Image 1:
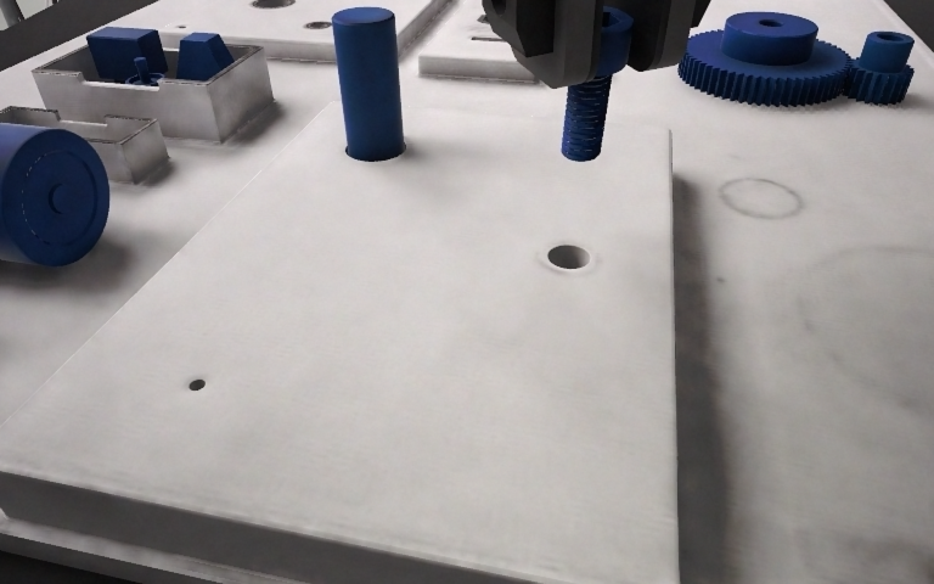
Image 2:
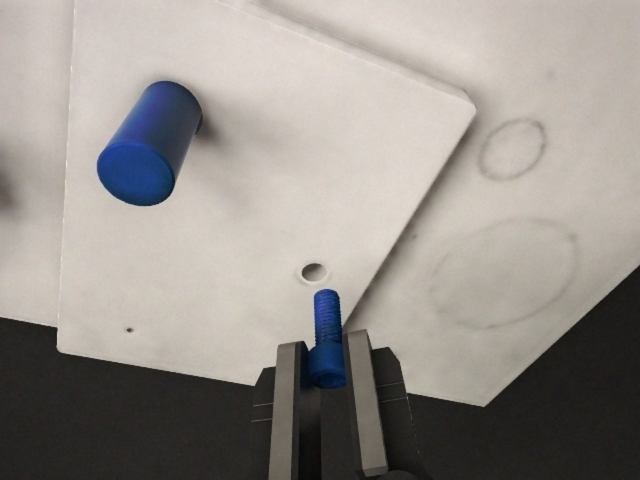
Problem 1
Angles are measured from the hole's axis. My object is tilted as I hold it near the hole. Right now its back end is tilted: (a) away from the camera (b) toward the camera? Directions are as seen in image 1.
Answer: b
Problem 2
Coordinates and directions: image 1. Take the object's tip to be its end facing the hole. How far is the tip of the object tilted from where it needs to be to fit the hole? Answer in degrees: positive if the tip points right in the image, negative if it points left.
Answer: -2°
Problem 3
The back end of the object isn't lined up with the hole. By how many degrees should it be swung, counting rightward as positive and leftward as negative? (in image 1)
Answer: -2°
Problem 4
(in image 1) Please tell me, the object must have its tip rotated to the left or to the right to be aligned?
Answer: To the right.
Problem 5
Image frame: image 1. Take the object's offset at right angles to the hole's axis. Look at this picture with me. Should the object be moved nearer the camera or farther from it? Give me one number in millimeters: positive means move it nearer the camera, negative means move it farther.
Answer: +8.9 mm
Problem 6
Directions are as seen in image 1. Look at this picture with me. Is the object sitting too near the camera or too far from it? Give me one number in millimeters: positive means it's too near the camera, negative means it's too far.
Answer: -8.9 mm
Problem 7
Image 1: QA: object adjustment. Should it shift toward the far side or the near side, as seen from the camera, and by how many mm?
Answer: Near side, 8.9 mm
